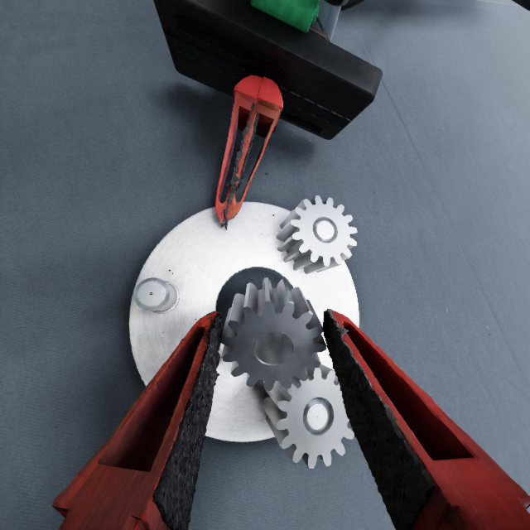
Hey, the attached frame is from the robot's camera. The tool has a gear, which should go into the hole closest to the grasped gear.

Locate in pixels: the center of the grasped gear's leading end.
(270, 316)

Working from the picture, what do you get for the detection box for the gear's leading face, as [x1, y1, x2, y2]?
[229, 277, 312, 351]

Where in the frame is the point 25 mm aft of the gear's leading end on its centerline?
(273, 348)

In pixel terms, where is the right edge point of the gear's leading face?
(311, 320)

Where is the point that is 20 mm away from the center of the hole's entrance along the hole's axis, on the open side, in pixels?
(268, 308)

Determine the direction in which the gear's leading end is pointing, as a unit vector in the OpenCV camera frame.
[-0.03, -0.28, 0.96]

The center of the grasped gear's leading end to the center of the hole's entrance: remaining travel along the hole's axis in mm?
Unclear from nearly end-on: about 17 to 31 mm. A side view would settle it.

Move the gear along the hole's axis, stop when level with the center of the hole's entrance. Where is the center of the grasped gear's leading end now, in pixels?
(261, 315)

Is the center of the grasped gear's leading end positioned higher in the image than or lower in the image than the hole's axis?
Lower

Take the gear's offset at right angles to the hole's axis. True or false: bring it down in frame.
False

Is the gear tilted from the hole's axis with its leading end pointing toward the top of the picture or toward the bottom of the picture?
Up

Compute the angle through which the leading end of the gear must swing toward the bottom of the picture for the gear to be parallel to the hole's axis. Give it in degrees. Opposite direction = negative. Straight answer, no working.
28

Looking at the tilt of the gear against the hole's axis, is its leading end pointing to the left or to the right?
Right

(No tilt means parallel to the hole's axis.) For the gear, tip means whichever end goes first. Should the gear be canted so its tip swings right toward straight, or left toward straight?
Left

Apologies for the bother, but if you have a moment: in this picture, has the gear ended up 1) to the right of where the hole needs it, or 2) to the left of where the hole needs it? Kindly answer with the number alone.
1

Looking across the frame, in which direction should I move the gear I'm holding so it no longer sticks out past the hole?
To the left.

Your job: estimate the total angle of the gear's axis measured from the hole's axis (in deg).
30°
